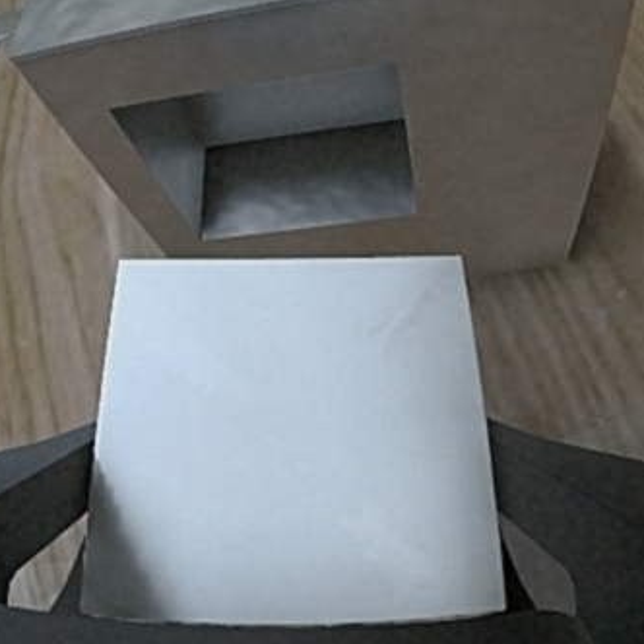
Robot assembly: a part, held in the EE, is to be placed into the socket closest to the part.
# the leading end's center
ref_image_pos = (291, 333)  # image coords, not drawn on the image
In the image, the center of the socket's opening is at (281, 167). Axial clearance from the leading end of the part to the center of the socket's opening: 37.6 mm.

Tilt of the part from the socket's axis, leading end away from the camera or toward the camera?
Away
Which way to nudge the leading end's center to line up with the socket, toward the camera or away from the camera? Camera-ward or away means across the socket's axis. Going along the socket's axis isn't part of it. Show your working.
Leading end at (291, 333), socket at (281, 167)
Gap along the axis ≈ 37.6 mm
Pushed straight in, it lands at (288, 163)
Its miss has a component of 3.6 px toward the camera
Scale that way ≈ 2.65 px/mm
Offset = 3.6 / 2.65 = 1.4 mm
So: Away
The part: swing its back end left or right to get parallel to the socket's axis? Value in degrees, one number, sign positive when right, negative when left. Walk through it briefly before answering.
Leading end at (291, 333)
50 mm back along its center line: (293, 610)
If it were straight, that would be at (296, 610)
The difference has a component of 3.2 px left
At about 6.26 px/mm, that's 3.2 / 6.26 = 0.5 mm
Its back end leans asin(0.5 / 50) = 1° that way, so its leading end points right
So: 1
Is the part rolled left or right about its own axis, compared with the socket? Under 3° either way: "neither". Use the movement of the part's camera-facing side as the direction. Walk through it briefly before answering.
Across its leading end, its midline runs from (149, 332) to (433, 329)
Matched to the socket, that would run from (157, 345) to (435, 316)
So it's rolled about 12° right
So: Right
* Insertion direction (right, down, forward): [-0.01, -0.84, 0.54]
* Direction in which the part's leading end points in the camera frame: [0.00, -0.79, 0.62]
